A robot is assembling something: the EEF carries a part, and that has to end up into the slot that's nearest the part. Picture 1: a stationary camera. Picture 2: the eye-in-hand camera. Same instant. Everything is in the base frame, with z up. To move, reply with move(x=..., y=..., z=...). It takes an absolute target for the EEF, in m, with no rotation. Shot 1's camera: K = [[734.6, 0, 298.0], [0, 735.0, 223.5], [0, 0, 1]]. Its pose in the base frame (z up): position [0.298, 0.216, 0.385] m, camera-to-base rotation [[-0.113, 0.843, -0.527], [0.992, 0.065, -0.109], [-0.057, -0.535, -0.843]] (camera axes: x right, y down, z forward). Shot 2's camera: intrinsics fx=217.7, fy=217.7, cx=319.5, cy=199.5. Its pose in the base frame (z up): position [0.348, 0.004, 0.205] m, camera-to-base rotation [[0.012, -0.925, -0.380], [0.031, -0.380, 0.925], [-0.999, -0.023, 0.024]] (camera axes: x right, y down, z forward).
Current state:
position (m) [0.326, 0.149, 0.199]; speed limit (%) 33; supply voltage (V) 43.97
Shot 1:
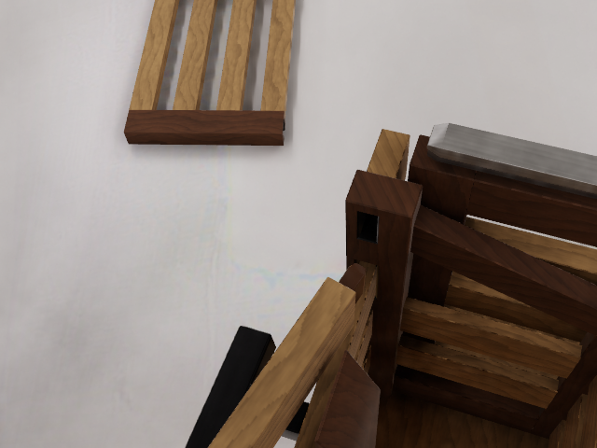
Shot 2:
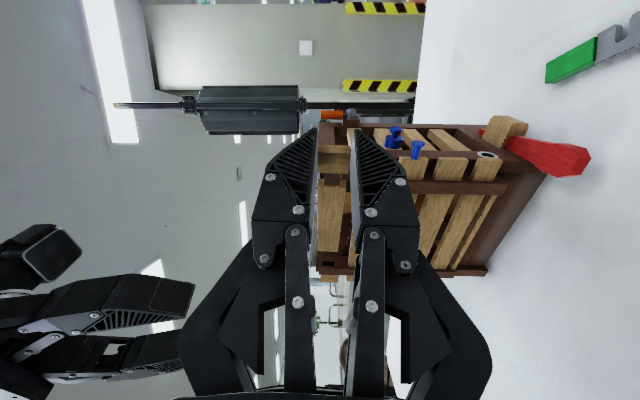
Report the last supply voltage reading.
43.97 V
